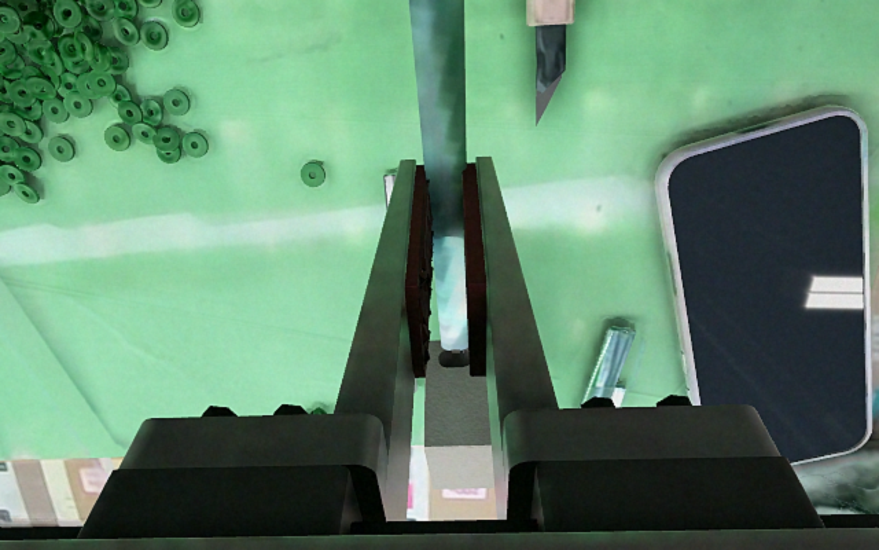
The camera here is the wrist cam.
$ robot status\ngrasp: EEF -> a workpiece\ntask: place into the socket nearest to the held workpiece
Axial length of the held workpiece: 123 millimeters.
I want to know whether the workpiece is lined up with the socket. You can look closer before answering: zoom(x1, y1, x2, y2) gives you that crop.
zoom(380, 270, 520, 410)
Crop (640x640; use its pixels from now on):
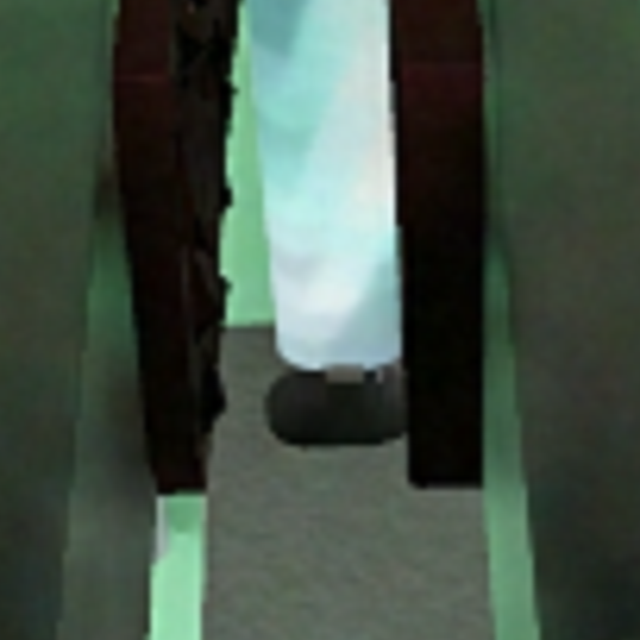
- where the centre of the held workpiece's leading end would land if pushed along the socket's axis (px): [349, 437]
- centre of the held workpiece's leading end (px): [342, 345]

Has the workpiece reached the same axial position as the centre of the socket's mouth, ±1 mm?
no

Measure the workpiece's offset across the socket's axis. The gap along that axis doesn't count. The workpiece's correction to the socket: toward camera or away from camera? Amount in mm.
Away from camera, 2.7 mm.

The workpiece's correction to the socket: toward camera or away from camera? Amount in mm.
Away from camera, 2.7 mm.

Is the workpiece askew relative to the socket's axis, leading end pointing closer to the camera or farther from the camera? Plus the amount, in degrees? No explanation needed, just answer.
farther, 0.1°
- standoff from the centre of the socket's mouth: 13.8 mm
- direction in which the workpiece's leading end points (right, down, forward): [0.05, 0.60, 0.80]
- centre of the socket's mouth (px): [340, 406]
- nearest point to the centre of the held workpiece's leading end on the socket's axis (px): [333, 313]
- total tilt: 0.5°
